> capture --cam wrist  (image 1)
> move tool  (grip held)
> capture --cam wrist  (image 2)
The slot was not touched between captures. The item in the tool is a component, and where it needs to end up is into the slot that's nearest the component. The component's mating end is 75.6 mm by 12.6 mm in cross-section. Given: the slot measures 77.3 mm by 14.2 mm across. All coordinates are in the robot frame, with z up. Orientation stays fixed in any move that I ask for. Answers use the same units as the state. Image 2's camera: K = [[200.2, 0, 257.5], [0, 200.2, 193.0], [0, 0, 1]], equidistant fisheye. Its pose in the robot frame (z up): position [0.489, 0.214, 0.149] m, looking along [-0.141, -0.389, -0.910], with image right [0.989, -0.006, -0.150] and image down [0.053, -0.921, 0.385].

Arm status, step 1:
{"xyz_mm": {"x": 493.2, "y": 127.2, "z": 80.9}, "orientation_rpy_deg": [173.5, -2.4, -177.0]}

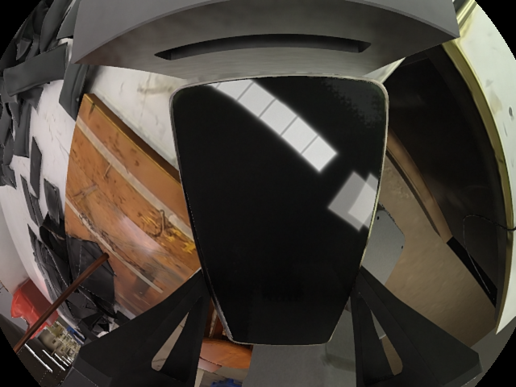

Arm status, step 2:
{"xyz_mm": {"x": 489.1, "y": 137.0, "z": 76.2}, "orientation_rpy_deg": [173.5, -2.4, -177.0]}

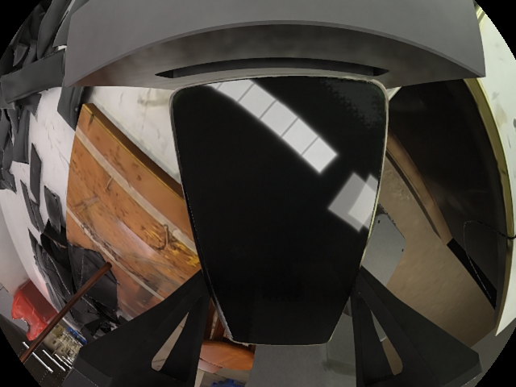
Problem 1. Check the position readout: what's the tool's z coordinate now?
76.2
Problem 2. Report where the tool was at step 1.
{"x": 493.2, "y": 127.2, "z": 80.9}
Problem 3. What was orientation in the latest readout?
[173.5, -2.4, -177.0]
